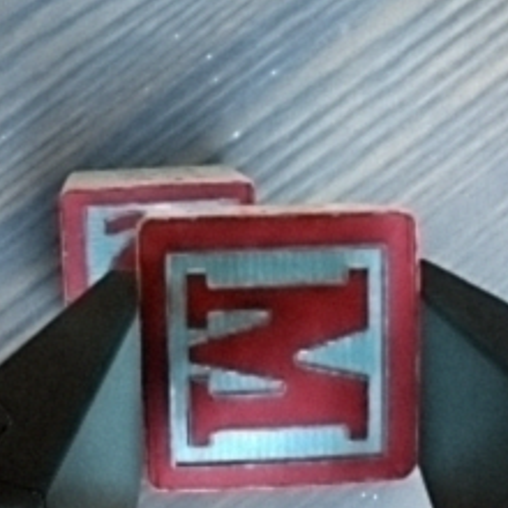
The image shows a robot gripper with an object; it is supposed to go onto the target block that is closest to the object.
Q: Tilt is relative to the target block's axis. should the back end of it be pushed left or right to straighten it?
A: right
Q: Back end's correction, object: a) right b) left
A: a
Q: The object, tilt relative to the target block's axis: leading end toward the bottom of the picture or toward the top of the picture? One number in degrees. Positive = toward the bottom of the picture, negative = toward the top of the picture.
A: 5
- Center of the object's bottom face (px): [258, 314]
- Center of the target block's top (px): [162, 281]
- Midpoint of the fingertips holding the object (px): [250, 305]
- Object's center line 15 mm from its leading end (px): [269, 332]
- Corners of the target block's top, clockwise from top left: [57, 187], [257, 177], [262, 369], [70, 380]
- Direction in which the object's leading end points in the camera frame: [0.00, -0.03, 1.00]
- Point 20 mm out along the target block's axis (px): [170, 311]
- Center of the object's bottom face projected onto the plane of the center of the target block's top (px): [242, 290]
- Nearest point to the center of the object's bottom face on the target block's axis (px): [168, 304]
